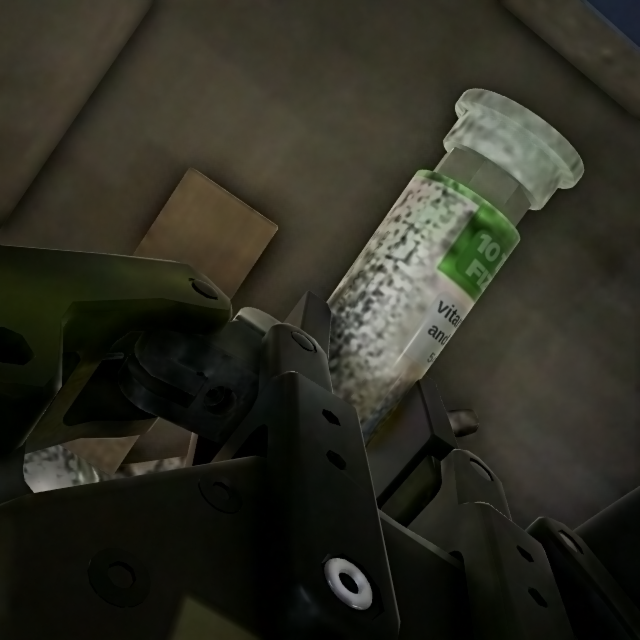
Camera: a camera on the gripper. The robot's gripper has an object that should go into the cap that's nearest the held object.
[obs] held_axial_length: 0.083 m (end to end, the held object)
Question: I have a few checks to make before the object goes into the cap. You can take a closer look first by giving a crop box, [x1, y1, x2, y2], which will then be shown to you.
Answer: [220, 40, 570, 390]
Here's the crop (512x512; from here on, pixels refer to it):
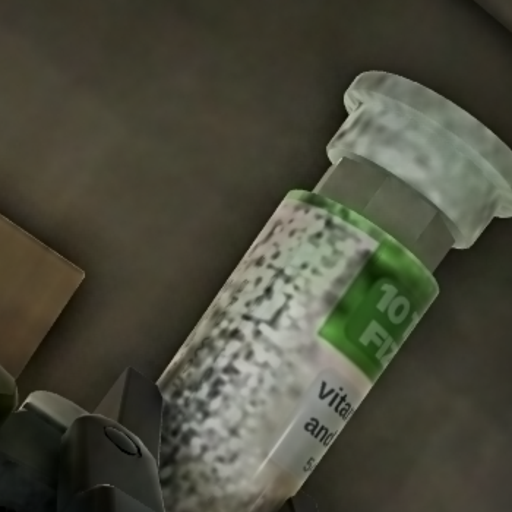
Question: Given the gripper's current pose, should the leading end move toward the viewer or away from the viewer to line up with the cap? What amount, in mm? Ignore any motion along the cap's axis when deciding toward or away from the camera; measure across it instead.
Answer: Away, 2 mm
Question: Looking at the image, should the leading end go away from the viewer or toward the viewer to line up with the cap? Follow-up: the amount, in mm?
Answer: Away, 2 mm
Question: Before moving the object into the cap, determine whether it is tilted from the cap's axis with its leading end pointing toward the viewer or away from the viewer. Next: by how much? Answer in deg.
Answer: Away, 4.9°
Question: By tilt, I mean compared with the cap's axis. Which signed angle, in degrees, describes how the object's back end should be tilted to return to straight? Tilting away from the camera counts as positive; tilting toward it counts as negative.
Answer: +4.9°
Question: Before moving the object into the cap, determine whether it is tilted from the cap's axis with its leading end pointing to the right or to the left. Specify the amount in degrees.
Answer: Left, 1.0°
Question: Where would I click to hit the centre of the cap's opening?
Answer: (396, 198)
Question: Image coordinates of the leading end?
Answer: (391, 202)
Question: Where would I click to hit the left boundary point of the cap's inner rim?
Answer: (328, 150)
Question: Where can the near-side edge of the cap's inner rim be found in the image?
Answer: (408, 182)
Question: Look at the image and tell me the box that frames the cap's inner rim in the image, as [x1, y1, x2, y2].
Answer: [329, 147, 466, 246]
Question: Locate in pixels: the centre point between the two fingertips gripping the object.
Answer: (186, 479)
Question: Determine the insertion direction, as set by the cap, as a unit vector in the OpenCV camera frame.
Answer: [0.59, -0.80, -0.12]
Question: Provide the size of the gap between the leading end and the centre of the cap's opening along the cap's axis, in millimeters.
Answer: 2 mm
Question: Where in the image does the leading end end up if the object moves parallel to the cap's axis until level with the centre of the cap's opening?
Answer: (397, 195)
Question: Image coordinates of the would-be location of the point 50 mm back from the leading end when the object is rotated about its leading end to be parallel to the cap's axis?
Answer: (207, 449)
